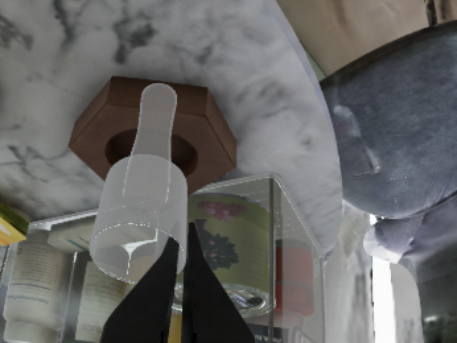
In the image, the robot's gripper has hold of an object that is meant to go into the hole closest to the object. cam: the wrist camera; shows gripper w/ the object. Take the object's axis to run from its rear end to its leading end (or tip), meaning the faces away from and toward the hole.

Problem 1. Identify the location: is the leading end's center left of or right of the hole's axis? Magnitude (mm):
0.4 mm left

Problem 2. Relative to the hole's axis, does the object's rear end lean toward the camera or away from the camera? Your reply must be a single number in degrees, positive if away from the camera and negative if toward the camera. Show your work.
If it were straight, the object would be seen about 60° from end-on
It's seen about 44° from end-on
Its rear end leans 60 - 44 = 16° toward the camera, so its leading end points away from the camera
=> -16

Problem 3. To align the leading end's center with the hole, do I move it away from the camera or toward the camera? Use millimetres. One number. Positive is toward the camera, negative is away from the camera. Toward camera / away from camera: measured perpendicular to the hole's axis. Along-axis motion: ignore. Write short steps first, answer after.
Leading end at (146, 184), hole at (151, 157)
Gap along the axis ≈ 8.5 mm
Pushed straight in, it lands at (148, 170)
Its miss has a component of 13.2 px away from the camera
Scale that way ≈ 1.02 px/mm
Offset = 13.2 / 1.02 = 12.9 mm
=> 12.9
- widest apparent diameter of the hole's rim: 94 px
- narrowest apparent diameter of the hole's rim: 53 px
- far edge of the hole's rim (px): (147, 181)
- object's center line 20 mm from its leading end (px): (142, 211)
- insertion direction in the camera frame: [0.08, -0.90, 0.42]
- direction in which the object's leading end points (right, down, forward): [0.03, -0.76, 0.64]
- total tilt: 16 degrees
